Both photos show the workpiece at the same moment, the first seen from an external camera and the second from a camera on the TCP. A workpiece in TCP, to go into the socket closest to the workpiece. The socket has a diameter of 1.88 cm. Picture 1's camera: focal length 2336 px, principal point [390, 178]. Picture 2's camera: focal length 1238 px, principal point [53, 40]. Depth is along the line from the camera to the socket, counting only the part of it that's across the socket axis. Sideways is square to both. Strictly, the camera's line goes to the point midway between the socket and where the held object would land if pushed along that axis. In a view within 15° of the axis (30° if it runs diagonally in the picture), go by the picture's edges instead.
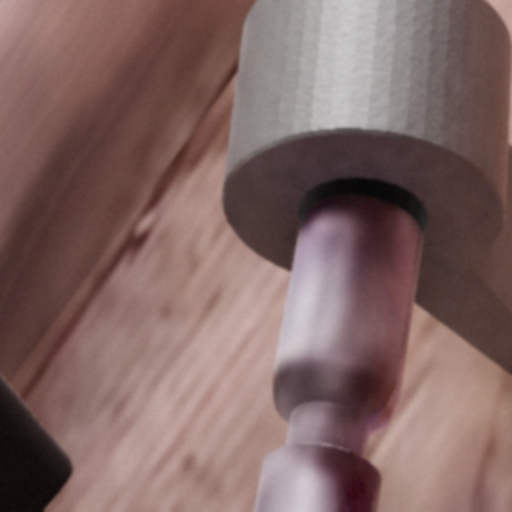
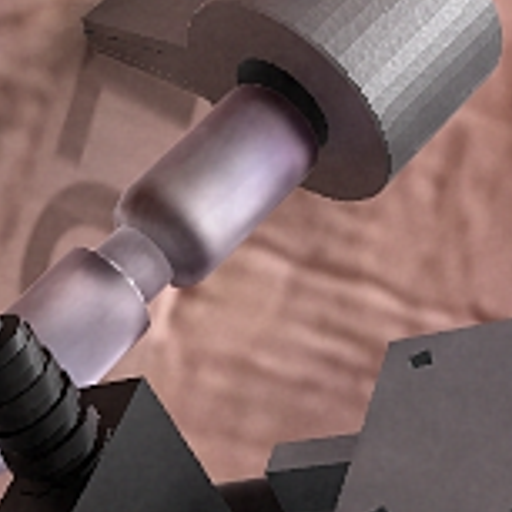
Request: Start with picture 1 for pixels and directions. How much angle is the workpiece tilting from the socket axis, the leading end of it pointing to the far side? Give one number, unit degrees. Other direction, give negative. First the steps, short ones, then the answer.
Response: If it were straight, the workpiece would be seen about 57° from end-on
It's seen about 57° from end-on
Its tail end leans 57 - 57 = 0°
Answer: 0

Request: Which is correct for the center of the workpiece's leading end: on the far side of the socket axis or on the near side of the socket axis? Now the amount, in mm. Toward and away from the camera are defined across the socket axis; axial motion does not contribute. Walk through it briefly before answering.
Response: Picture 1: leading end at [362, 228], socket at [363, 214]
Picture 2: leading end at [276, 126], socket at [281, 104]
Let g be the gap along the axis, d the offset away from picture 1's camera, and s the offset to the right in picture 1
s ≈ 0.1 mm
In picture 1 it looks 1.9 mm out along the axis: 0.84 g + 0.55 d = 1.9
In picture 2 it looks 1.8 mm across the axis (down is positive): -0.98 d + 0.19 s = 1.8
Solving: g = 3.5 mm, d = -1.8 mm
Answer: Near side, 1.8 mm

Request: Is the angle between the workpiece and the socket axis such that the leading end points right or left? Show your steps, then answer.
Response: Leading end at [362, 228]
30 mm back along its center line: [331, 410]
If it were straight, that would be at [346, 413]
The difference has a component of 15.3 px left
At about 7.36 px/mm, that's 15.3 / 7.36 = 2.1 mm
Its tail end leans asin(2.1 / 30) = 4° that way, so its leading end points right
Answer: Right

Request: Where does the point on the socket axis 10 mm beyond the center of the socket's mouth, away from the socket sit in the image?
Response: [357, 273]

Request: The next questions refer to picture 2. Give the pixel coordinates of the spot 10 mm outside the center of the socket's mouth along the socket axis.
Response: [241, 143]

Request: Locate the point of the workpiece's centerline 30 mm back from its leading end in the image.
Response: [152, 246]

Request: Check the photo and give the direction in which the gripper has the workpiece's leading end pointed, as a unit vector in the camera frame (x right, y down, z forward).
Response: [0.70, -0.57, 0.44]

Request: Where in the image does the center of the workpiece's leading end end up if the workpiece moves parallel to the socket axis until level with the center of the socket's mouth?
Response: [290, 112]

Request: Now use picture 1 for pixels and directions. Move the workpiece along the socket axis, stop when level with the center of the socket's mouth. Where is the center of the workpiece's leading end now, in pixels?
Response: [364, 207]

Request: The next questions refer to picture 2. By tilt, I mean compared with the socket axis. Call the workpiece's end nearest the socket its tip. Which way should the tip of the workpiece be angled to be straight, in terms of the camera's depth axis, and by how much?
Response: Toward the camera, 4°
